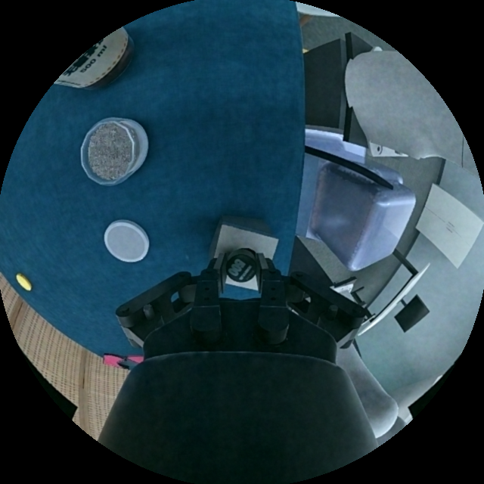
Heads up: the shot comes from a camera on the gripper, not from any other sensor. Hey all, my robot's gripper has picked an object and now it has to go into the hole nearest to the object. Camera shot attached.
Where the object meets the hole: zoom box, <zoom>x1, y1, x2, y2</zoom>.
<zoom>200, 220, 300, 320</zoom>
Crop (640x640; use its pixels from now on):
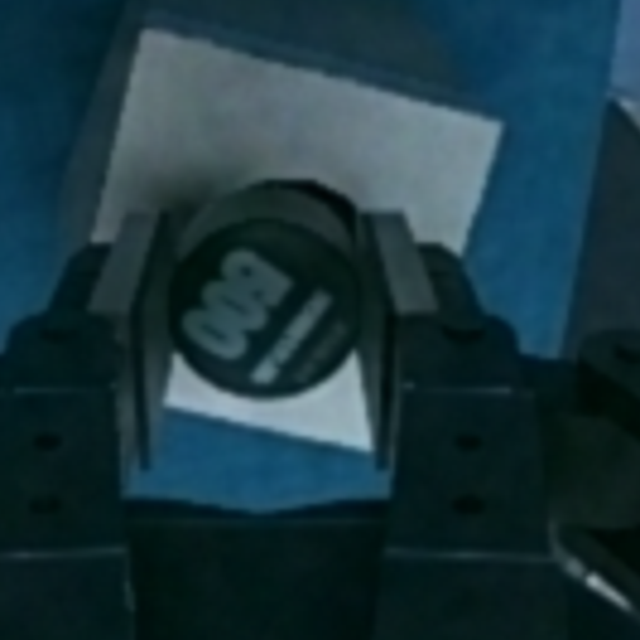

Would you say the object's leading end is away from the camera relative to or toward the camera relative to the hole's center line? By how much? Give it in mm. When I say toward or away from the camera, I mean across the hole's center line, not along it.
0.6 mm toward

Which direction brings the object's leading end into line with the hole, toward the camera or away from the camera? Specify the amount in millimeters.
0.6 mm away

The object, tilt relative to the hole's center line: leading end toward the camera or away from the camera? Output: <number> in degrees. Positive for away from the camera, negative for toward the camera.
-4
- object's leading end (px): x=265, y=273
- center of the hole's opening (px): x=287, y=268
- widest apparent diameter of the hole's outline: 186 px
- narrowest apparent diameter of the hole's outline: 176 px
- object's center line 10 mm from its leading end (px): x=265, y=300
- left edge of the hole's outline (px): x=194, y=278
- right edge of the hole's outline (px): x=379, y=257
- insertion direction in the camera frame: [-0.03, -0.21, 0.98]
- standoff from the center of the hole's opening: 2.7 mm
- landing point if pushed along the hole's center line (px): x=265, y=267
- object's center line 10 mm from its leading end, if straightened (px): x=267, y=296
